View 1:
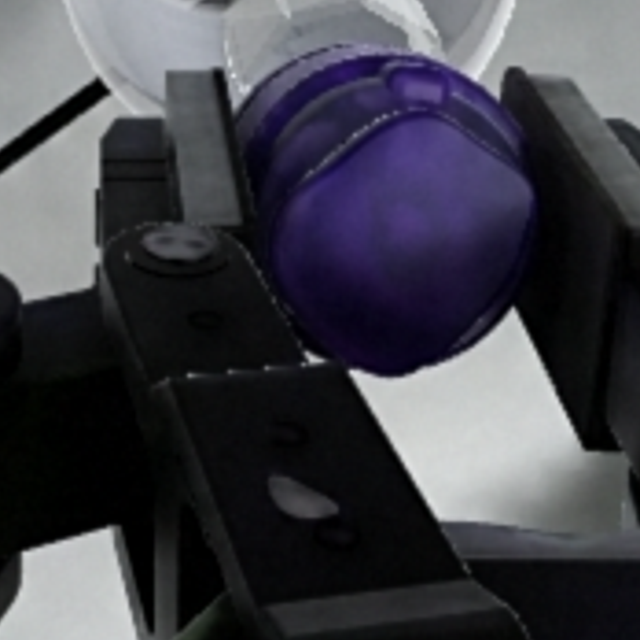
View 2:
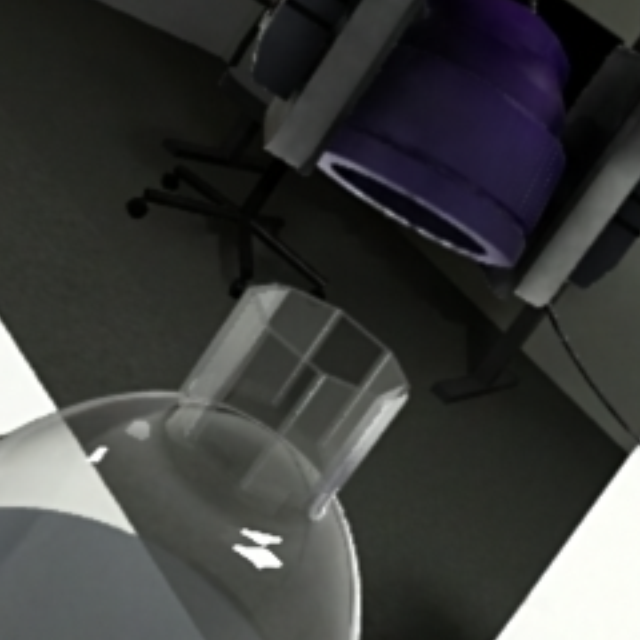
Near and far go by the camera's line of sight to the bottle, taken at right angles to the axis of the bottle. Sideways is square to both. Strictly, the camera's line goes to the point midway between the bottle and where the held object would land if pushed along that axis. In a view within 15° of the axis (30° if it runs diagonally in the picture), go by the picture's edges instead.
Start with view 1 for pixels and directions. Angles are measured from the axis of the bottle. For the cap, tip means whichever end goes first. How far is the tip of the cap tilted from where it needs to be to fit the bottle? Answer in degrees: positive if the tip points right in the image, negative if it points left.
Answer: -6°

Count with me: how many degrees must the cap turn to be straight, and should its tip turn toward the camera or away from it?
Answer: 18 degrees, toward the camera.

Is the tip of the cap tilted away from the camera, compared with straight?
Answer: Yes

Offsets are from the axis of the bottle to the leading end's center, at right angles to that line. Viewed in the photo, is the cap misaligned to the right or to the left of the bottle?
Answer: Left

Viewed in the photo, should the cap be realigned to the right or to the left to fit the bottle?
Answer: Right

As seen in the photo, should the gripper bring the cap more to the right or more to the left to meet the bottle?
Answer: It should bring it more to the right.
